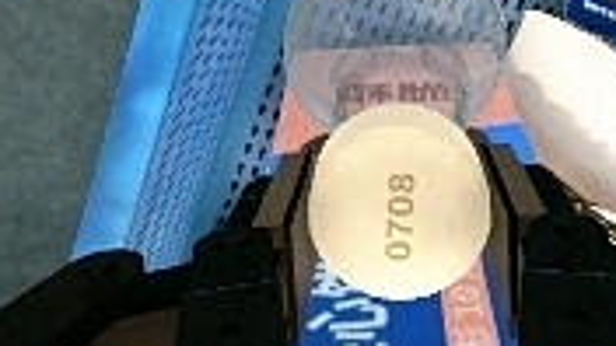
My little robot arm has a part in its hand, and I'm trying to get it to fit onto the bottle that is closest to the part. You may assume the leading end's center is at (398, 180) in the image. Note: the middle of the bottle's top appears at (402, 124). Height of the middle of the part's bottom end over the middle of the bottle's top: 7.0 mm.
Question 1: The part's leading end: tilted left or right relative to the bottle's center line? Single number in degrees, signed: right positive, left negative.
0

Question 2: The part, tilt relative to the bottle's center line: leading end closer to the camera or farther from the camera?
Farther

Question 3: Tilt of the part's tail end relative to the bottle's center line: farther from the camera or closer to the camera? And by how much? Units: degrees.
Closer, 13°

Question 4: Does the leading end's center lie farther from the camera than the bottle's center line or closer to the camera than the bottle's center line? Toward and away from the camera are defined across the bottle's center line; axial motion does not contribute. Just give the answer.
Farther

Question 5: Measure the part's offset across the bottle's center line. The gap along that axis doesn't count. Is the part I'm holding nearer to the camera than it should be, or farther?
It's farther than it should be.
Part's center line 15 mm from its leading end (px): (399, 214)
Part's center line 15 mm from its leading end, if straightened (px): (401, 228)
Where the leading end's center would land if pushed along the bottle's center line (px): (396, 161)
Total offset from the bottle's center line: 10 mm
